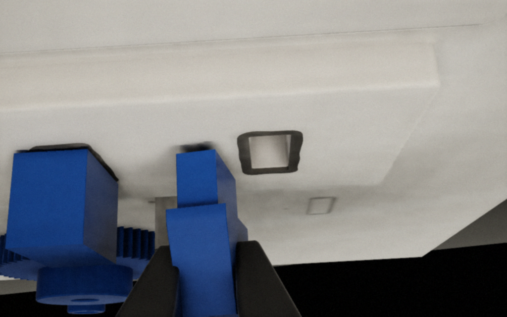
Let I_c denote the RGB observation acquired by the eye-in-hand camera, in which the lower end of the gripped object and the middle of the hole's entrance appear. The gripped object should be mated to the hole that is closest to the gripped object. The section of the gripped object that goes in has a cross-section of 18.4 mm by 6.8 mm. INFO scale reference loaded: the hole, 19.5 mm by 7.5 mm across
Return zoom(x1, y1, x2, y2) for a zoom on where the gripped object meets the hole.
zoom(60, 57, 320, 317)
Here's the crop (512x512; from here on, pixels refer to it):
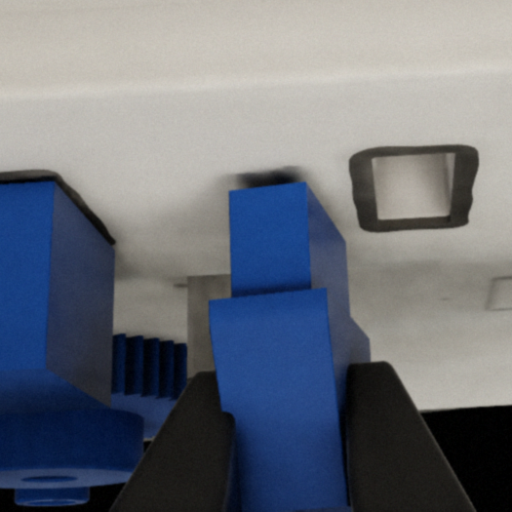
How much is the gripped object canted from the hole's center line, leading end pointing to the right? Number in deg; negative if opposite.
-1
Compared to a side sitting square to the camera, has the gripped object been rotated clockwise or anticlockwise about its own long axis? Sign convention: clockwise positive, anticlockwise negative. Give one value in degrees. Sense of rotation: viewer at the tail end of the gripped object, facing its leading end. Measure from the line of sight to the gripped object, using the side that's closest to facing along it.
-12
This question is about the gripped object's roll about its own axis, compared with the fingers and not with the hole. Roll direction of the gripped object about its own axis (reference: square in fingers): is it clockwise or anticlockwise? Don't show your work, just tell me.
Anticlockwise
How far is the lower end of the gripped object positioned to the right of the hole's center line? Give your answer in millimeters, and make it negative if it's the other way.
-11.5
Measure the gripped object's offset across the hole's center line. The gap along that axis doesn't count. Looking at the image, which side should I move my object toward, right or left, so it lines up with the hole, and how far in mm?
Right, 11.5 mm
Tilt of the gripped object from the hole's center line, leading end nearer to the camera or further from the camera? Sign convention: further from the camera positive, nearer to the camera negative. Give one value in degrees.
0
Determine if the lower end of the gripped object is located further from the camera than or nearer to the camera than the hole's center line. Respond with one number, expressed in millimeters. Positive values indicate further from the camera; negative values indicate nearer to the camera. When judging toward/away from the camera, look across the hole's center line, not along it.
-0.4
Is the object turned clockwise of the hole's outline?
No.
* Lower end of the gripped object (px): (291, 218)
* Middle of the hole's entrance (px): (414, 192)
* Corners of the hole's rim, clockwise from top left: (370, 157), (458, 152), (450, 223), (377, 227)
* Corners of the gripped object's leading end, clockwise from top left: (228, 190), (305, 181), (345, 241), (279, 249)
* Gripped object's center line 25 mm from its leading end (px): (304, 495)
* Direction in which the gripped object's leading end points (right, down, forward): [-0.07, -0.94, 0.32]
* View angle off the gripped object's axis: 72°
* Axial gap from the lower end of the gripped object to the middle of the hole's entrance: 2.1 mm
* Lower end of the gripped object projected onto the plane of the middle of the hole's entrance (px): (291, 197)
